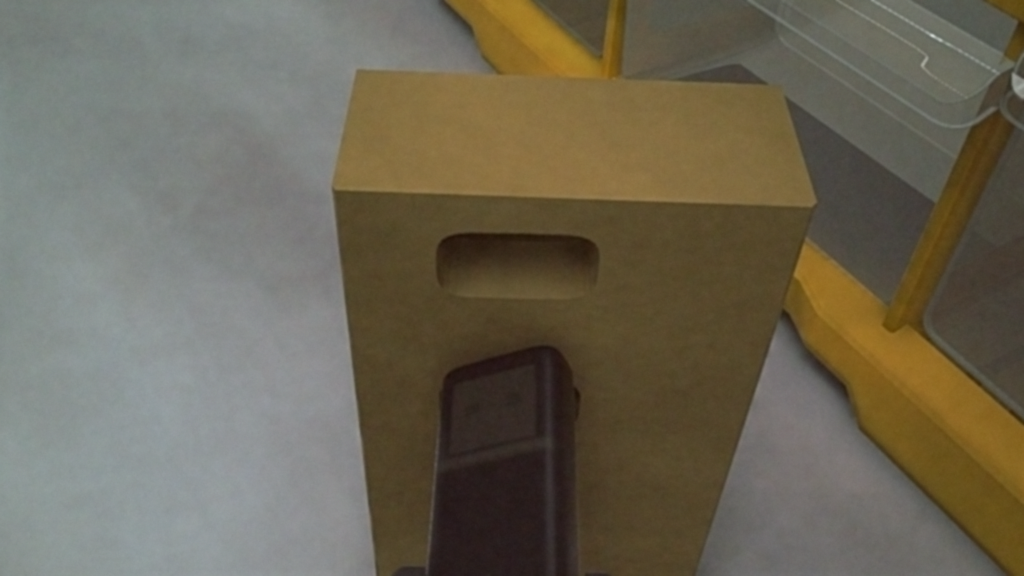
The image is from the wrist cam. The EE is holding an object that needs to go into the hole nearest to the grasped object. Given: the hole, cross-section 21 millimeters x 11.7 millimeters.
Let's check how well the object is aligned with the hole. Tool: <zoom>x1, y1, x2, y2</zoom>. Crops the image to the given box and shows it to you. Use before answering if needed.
<zoom>310, 156, 730, 576</zoom>
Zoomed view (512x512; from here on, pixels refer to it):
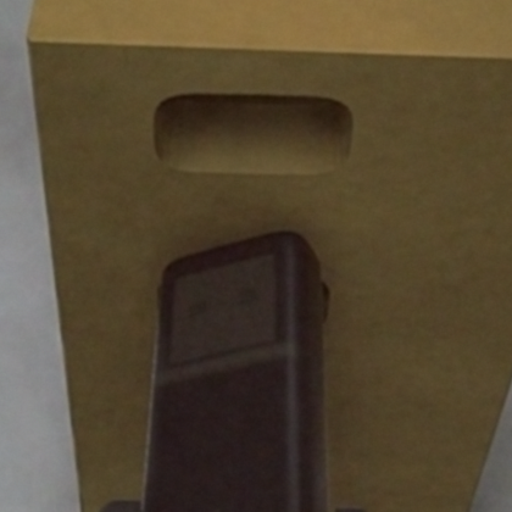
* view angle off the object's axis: 50 degrees
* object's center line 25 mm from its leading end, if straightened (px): [237, 451]
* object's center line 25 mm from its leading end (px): [236, 452]

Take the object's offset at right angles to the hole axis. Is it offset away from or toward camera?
Toward

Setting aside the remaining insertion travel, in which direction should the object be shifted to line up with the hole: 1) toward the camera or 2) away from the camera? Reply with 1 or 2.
2
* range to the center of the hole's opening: 15.1 cm

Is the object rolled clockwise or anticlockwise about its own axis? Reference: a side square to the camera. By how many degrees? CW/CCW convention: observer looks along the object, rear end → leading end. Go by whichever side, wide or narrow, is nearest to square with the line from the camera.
anticlockwise, 23 degrees
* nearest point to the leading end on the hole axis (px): [243, 311]

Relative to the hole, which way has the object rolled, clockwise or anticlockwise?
anticlockwise

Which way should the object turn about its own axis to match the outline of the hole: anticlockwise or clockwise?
clockwise
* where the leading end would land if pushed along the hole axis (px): [241, 253]
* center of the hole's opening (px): [243, 303]
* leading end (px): [240, 262]
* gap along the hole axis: 1.3 mm
